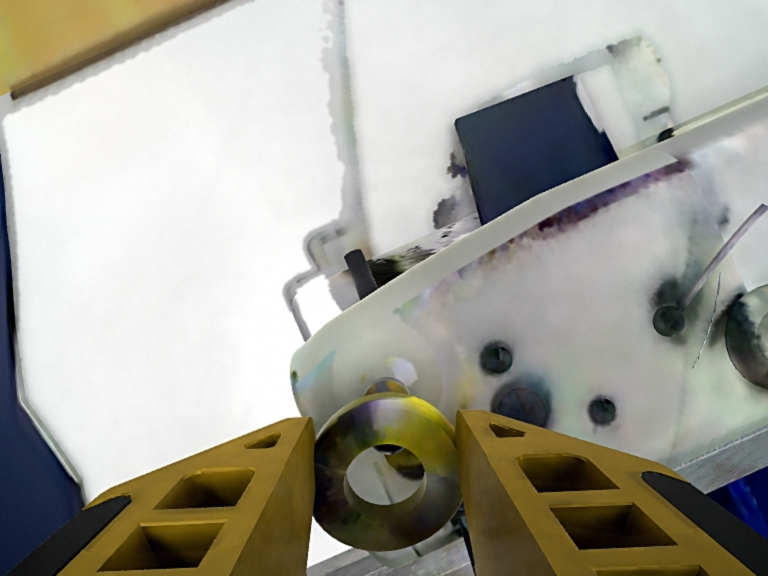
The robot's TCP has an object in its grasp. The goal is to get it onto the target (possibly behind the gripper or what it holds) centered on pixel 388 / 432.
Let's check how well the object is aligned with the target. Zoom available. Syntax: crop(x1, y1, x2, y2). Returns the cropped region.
crop(250, 296, 530, 576)
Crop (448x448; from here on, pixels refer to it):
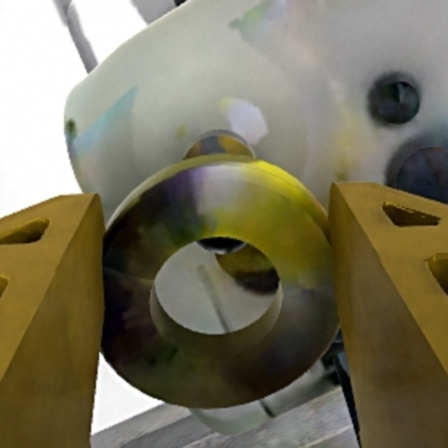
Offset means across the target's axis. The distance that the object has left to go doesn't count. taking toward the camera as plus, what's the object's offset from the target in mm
-5.3 mm
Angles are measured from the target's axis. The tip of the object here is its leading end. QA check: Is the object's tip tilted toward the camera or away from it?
The tip is tilted 11° toward the camera.
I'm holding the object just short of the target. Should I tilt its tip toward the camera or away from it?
Away from the camera.
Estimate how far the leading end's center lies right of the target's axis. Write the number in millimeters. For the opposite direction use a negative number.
-1.2
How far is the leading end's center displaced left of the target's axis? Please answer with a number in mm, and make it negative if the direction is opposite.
1.2
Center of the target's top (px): [221, 218]
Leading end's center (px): [213, 274]
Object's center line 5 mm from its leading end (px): [214, 296]
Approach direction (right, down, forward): [0.00, 0.04, 1.00]
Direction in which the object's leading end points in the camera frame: [-0.01, -0.16, 0.99]
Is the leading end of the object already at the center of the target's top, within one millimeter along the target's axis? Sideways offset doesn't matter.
No
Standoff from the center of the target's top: 8.7 mm
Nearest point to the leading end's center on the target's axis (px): [222, 236]
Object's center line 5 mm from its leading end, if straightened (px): [213, 289]
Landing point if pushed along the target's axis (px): [214, 252]
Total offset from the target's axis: 5.5 mm
